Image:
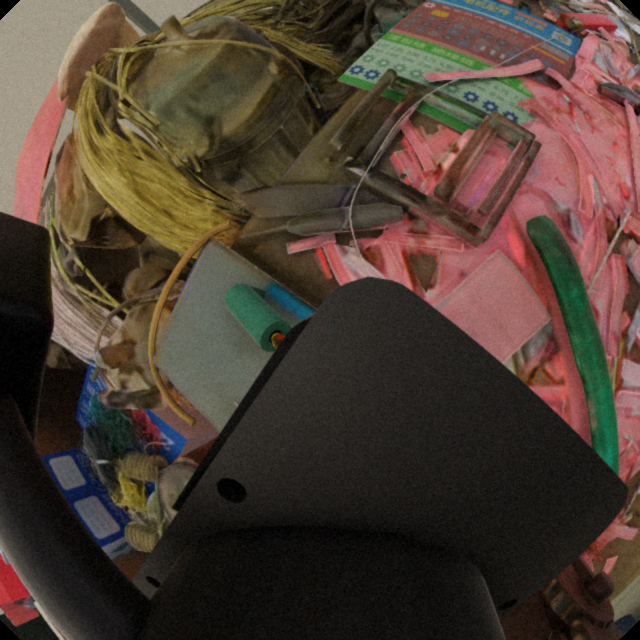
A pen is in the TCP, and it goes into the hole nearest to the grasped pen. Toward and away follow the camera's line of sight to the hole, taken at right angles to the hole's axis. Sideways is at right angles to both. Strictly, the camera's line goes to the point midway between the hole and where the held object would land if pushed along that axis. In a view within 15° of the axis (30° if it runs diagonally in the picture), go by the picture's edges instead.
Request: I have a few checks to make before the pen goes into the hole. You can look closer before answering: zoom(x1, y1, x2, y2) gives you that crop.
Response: zoom(230, 270, 330, 370)
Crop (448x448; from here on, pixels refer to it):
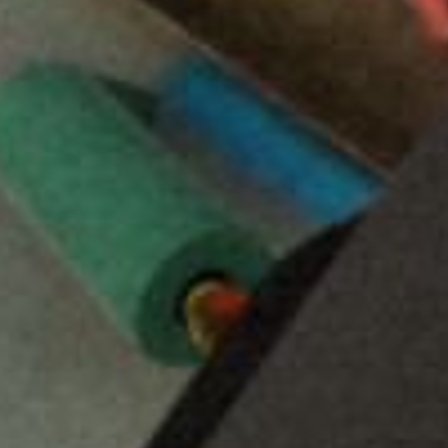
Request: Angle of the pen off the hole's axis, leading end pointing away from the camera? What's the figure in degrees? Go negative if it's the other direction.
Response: -1
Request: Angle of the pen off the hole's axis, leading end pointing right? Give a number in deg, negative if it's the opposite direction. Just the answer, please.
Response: 1
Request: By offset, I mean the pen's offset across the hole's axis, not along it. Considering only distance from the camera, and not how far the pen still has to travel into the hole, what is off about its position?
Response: It is too close to the camera
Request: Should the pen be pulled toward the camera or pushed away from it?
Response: pushed
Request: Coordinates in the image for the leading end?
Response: (203, 300)
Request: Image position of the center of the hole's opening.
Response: (206, 298)
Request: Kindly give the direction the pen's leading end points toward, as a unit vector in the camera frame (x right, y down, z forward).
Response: [-0.61, -0.51, 0.60]
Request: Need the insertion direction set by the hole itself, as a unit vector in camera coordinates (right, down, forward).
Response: [-0.61, -0.50, 0.61]
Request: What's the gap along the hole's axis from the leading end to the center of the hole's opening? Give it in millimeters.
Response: 4.1 mm
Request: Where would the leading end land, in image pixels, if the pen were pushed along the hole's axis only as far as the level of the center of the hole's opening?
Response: (187, 283)
